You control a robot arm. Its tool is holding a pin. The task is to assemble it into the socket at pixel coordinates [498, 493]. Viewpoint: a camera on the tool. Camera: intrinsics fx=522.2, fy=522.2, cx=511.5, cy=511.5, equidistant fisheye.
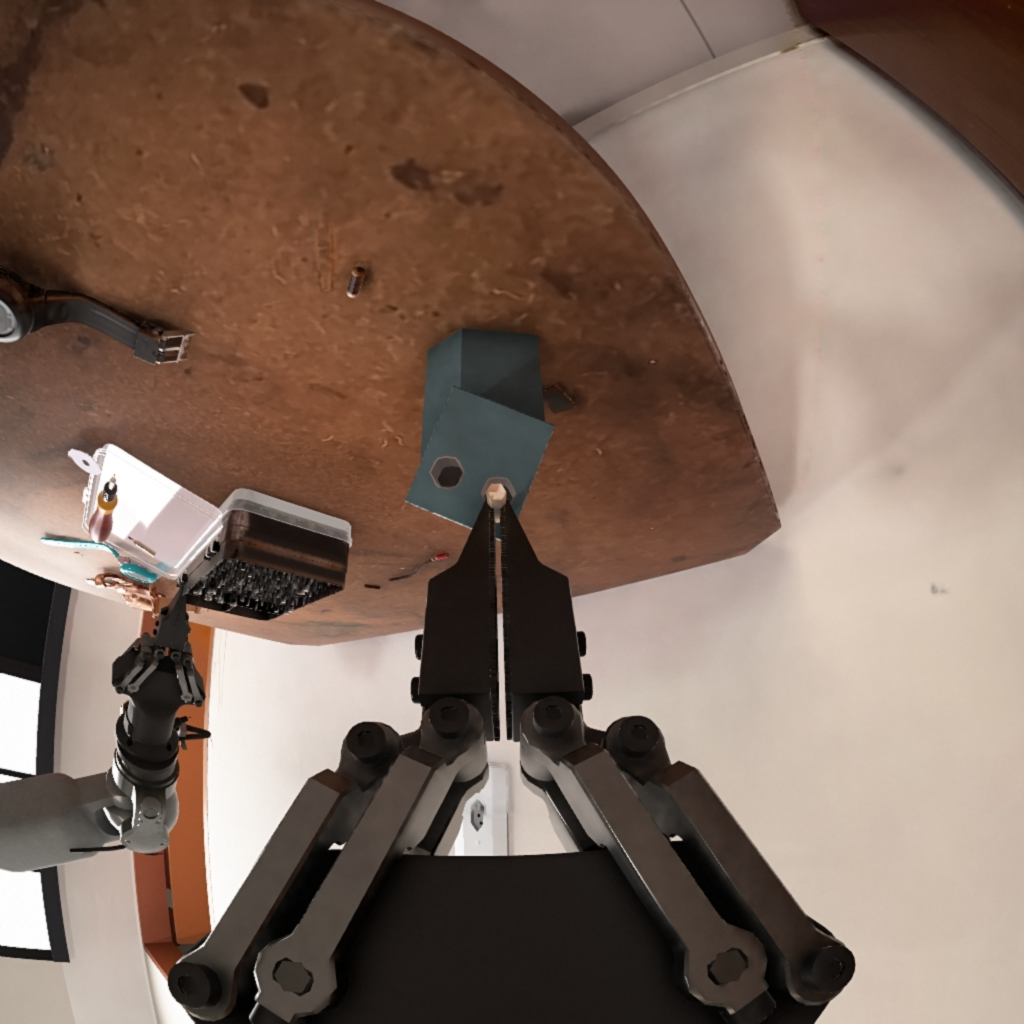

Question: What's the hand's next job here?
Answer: Tilt the pin's back end 10° down in the image, pivoting on its leading end. Move the pin 0.8 cm up in the image. Then guide it straight in.
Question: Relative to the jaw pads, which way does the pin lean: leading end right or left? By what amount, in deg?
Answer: 0°
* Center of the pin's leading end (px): (497, 518)
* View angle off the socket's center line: 5°
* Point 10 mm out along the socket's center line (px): (498, 489)
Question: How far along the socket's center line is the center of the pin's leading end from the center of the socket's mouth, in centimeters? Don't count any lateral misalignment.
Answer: Unclear when looking along the axis: probably 0 to 1.5 cm. A look from the side would settle it.
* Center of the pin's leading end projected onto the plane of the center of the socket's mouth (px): (497, 519)
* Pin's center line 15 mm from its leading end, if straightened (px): (497, 516)
